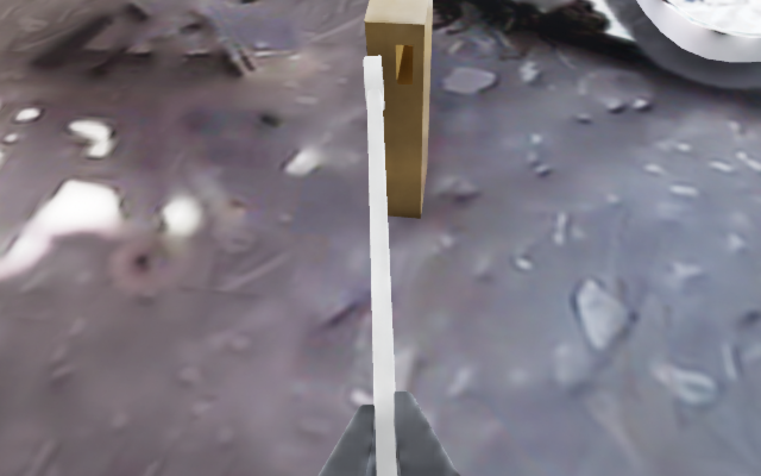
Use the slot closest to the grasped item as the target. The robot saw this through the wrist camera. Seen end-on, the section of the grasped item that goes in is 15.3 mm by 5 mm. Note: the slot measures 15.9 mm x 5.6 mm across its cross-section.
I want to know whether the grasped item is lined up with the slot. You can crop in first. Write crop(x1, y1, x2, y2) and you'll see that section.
crop(220, 0, 520, 300)
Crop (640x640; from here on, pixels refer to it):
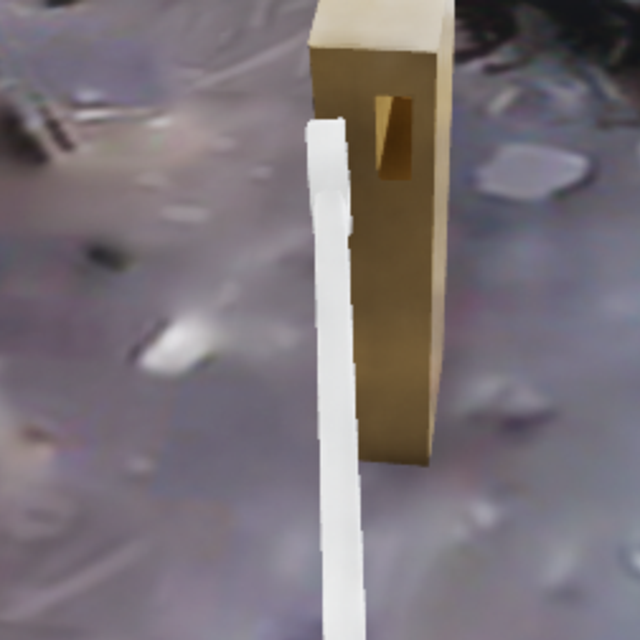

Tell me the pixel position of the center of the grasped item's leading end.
x=328, y=142

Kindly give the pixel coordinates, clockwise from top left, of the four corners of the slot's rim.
x=375, y=95, x=412, y=97, x=412, y=181, x=377, y=179

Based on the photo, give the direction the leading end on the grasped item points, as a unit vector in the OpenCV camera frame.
[-0.03, -0.83, 0.56]

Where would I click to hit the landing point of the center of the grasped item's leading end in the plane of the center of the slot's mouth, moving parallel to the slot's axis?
x=344, y=70

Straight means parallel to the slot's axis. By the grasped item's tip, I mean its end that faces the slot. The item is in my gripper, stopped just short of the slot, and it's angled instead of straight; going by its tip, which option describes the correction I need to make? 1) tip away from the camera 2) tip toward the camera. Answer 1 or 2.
2

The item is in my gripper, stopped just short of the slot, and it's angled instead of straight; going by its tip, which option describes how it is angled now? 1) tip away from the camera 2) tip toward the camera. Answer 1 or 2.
1

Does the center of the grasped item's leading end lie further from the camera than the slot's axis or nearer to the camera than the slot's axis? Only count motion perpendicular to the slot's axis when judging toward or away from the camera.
nearer

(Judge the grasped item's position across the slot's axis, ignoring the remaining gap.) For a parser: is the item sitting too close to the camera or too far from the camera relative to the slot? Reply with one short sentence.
It is too close to the camera.

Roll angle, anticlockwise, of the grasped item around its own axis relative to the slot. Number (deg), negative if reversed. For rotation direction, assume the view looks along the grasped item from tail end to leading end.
1

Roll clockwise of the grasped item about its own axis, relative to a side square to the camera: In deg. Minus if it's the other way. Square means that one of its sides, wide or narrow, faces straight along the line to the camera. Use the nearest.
-2

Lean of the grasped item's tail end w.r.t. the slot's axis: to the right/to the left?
right
